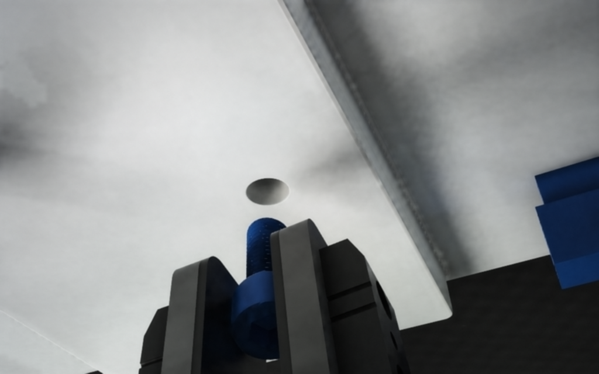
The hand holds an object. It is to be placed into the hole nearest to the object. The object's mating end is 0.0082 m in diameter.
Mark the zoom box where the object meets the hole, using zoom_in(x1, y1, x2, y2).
zoom_in(140, 104, 410, 374)
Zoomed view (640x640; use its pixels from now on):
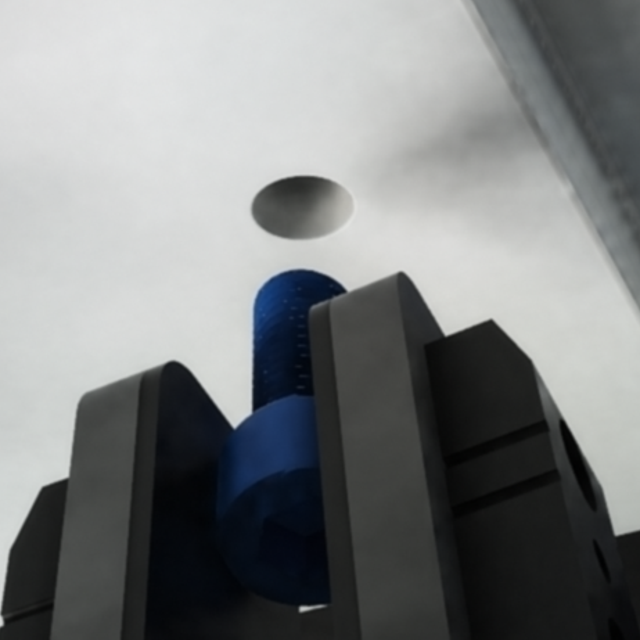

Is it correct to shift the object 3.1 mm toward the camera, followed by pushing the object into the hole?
No. That move goes the wrong way. Swing the object's rear end 20 degrees away from the camera, pivoting on its leading end. Move the object 3.1 mm away from the camera. Then push it straight in.
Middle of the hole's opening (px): [303, 209]
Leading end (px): [302, 306]
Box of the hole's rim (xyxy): [252, 177, 353, 240]
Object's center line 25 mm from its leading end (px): [309, 508]
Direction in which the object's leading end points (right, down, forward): [-0.06, -0.51, 0.86]
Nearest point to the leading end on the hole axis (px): [307, 327]
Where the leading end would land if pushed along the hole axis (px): [298, 187]
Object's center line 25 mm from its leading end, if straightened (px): [311, 585]
